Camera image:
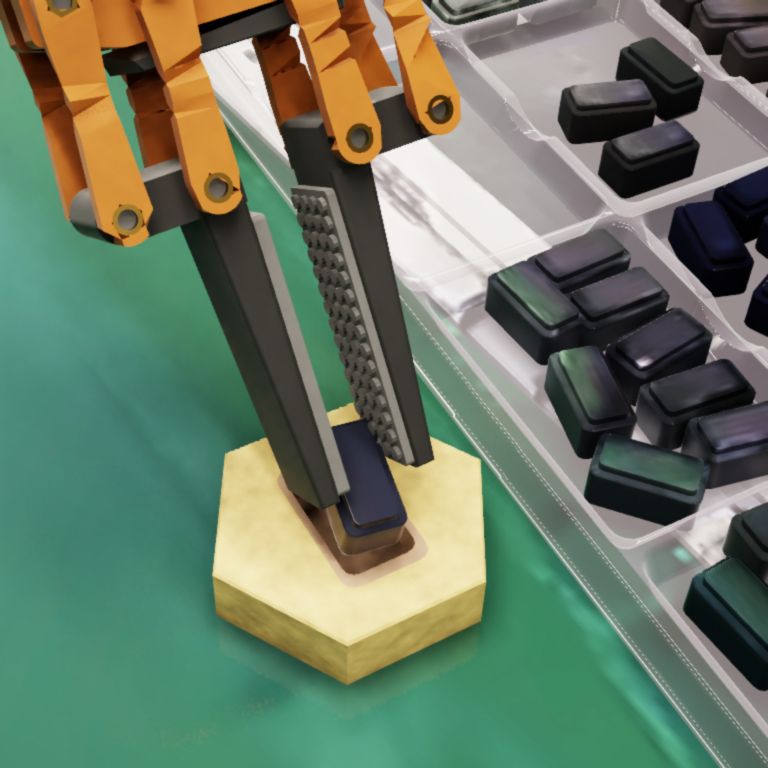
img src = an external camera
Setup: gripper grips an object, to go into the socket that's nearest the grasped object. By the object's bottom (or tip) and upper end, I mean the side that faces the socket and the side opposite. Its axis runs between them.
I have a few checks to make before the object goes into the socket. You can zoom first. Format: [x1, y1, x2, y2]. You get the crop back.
[270, 410, 480, 620]
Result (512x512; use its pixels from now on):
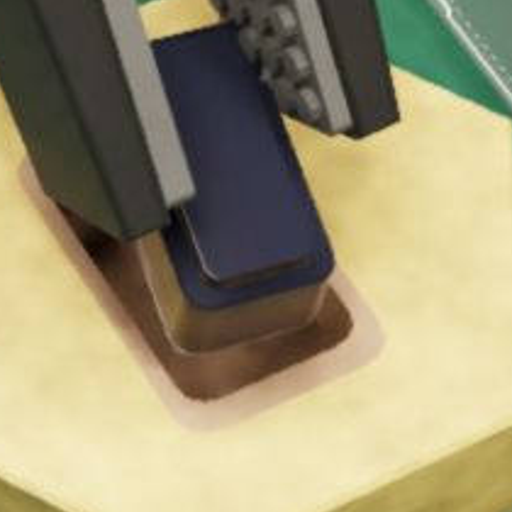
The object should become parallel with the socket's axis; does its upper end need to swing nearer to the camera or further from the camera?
Further
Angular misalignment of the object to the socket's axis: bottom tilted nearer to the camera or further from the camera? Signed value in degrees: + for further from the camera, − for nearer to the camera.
13
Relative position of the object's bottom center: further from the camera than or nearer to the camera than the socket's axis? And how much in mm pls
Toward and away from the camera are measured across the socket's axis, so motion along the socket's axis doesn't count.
0.0 mm
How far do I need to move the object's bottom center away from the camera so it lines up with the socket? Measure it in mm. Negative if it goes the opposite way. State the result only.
0.0
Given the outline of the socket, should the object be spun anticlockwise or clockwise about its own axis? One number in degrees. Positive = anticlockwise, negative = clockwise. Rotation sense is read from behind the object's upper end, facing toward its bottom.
9
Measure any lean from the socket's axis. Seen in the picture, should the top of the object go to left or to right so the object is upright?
left
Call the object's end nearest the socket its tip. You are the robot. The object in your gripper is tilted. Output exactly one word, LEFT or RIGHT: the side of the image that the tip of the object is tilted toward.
LEFT
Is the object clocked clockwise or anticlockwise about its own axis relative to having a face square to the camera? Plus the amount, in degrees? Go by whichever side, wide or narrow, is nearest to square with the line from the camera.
Anticlockwise, 34 degrees
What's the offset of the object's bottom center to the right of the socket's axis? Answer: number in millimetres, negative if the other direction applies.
0.4
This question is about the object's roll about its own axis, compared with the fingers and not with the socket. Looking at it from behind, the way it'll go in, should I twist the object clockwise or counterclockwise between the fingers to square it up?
counterclockwise
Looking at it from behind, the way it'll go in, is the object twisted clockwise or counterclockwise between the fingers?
clockwise
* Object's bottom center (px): x=202, y=214
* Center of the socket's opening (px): x=198, y=253
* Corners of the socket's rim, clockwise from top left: x=37, y=176, x=204, y=106, x=365, y=333, x=191, y=411
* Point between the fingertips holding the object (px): x=210, y=124
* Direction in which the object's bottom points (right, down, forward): [-0.14, 0.49, 0.86]
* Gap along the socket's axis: 5.9 mm
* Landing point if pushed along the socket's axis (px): x=202, y=253
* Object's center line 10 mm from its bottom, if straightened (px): x=204, y=146
